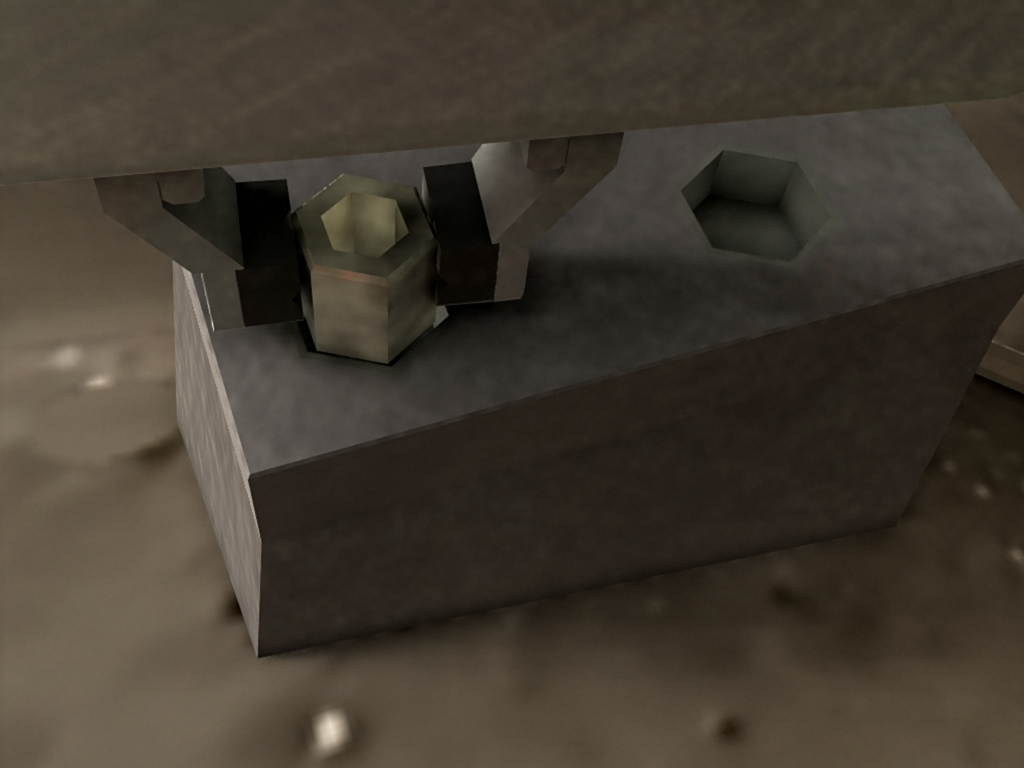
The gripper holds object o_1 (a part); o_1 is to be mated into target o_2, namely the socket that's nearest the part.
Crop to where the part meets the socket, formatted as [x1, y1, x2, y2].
[190, 180, 460, 450]
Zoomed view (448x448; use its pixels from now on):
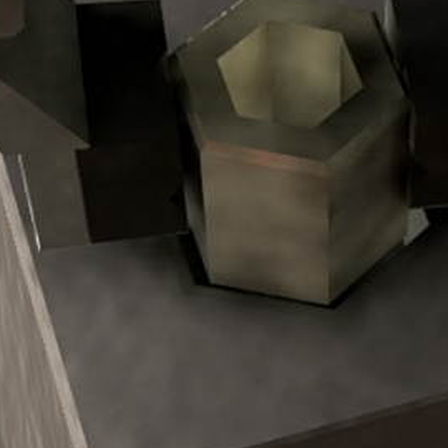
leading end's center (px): (293, 212)
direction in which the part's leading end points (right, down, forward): [-0.09, 0.54, 0.83]
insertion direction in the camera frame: [-0.08, 0.52, 0.85]

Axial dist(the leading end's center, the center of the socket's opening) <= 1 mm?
yes

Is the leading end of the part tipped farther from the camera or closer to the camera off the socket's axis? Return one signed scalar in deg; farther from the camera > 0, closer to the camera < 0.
-1
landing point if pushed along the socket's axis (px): (293, 215)
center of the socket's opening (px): (293, 200)

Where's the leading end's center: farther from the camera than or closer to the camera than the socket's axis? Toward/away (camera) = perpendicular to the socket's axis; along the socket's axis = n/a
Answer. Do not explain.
closer

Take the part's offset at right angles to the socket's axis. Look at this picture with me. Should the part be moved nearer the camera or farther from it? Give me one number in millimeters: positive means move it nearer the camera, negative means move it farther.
-2 mm
